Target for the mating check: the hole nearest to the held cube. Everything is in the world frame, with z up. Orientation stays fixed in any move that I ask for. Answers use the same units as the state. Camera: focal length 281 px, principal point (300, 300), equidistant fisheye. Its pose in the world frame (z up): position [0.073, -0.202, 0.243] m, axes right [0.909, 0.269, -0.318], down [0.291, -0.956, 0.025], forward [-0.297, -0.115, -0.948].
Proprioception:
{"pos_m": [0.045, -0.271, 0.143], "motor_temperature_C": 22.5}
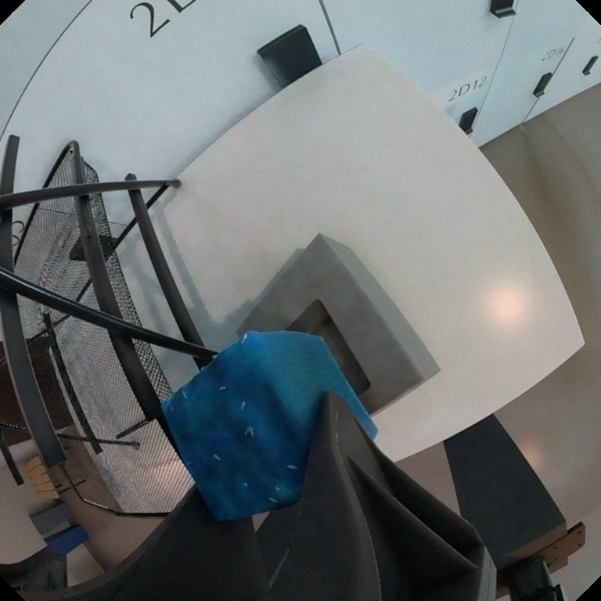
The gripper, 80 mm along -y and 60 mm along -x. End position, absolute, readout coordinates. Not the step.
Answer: [-0.015, -0.351, 0.143]

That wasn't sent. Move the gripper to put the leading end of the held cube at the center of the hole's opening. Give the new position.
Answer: [0.036, -0.257, 0.119]
